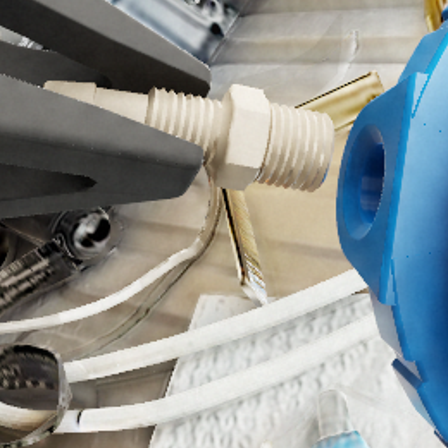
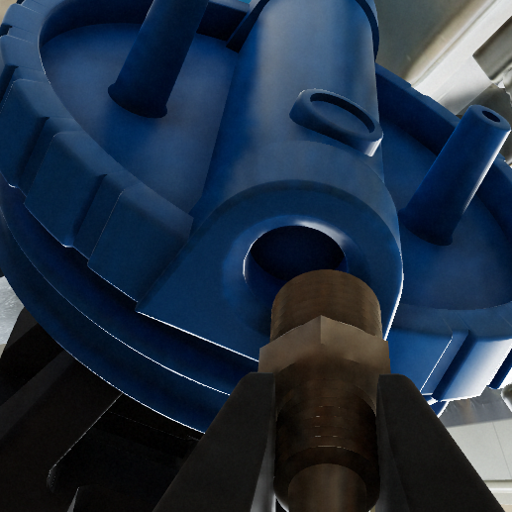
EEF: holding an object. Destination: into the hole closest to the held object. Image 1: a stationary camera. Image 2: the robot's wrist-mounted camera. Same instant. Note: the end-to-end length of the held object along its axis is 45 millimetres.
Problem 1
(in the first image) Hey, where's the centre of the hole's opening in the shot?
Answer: [362, 181]

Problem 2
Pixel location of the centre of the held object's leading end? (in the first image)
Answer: [320, 153]

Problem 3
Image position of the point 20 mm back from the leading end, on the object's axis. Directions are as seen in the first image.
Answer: [201, 131]

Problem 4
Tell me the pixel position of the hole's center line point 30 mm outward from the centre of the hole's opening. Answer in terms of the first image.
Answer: [180, 157]

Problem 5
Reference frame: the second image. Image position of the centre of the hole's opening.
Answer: [295, 279]

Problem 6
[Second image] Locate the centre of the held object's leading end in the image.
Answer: [326, 310]

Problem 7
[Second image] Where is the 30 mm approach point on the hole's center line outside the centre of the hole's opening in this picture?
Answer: [284, 432]

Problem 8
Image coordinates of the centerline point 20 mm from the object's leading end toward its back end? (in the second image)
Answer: [326, 426]

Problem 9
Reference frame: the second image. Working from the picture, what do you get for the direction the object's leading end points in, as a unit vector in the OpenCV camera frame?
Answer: [0.03, -0.47, 0.88]

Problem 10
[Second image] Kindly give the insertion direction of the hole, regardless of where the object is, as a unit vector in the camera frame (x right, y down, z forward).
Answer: [0.05, -0.40, 0.91]

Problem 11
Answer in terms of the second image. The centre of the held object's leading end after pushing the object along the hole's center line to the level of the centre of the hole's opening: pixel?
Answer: [326, 279]

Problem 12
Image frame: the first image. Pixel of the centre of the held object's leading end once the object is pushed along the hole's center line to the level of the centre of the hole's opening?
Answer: [362, 159]

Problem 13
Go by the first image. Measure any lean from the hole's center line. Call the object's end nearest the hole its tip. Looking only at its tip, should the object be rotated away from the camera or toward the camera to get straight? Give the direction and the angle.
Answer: Toward the camera, 3°

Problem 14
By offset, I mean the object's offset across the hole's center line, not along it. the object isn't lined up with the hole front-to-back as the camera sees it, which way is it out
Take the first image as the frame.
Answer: back, away from the camera

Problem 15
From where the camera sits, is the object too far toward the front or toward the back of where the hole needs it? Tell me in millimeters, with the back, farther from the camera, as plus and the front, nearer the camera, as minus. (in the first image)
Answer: +2 mm

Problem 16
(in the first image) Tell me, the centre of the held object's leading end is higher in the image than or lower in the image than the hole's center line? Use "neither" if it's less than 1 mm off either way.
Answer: Higher

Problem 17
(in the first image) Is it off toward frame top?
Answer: Yes

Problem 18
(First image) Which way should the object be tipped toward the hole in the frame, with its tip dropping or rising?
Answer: rising
